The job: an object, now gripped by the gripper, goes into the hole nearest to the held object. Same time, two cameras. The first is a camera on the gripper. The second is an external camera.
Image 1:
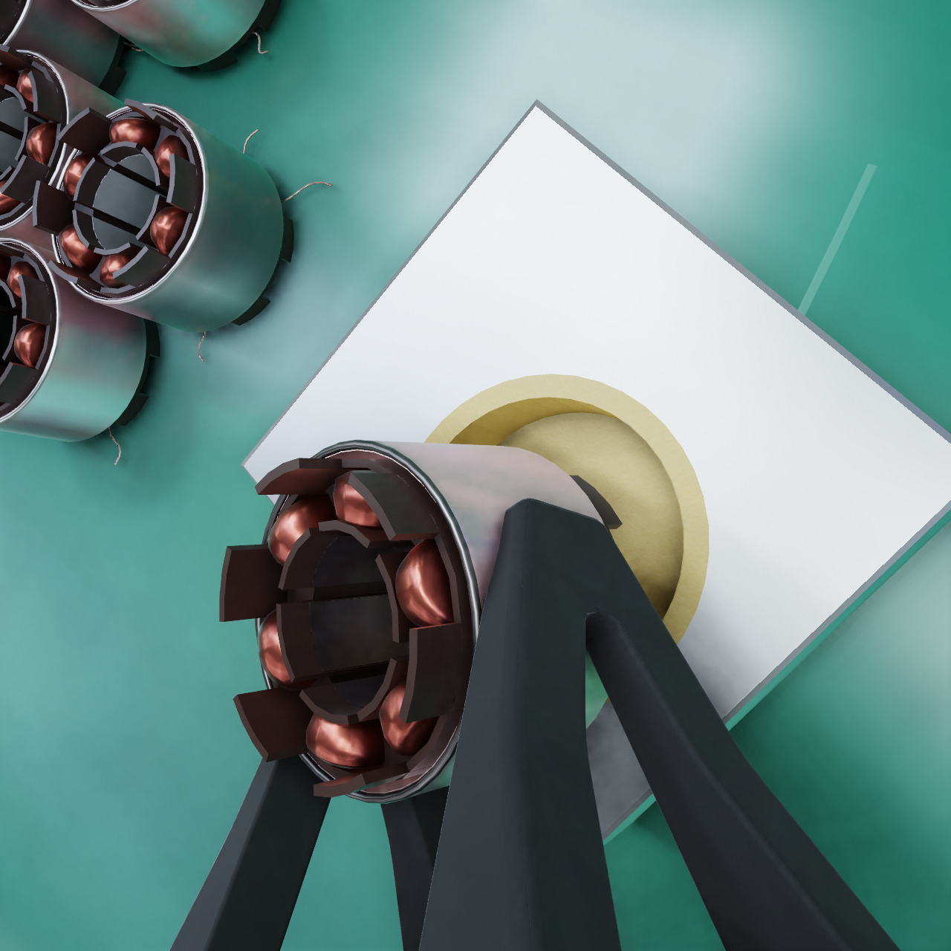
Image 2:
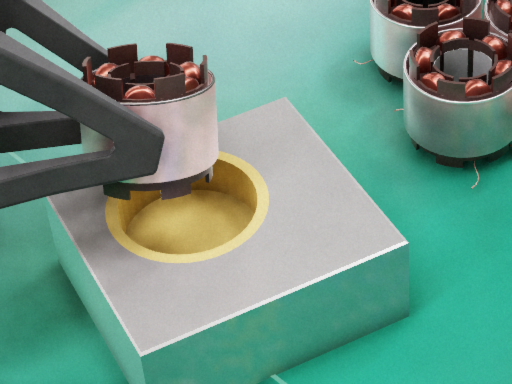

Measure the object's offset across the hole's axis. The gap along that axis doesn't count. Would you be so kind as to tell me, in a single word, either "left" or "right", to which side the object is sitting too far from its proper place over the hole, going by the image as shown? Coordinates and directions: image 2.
left
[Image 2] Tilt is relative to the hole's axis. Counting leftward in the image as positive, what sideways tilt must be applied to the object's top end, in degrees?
5°
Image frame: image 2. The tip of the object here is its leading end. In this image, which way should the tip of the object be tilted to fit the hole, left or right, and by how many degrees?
Right, 5 degrees
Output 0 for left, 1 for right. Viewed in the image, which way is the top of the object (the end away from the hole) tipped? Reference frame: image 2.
1
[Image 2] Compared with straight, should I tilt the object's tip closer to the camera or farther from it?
Farther from the camera.
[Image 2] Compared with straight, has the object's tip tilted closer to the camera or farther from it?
Closer to the camera.
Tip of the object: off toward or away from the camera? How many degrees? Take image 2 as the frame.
Toward, 20°
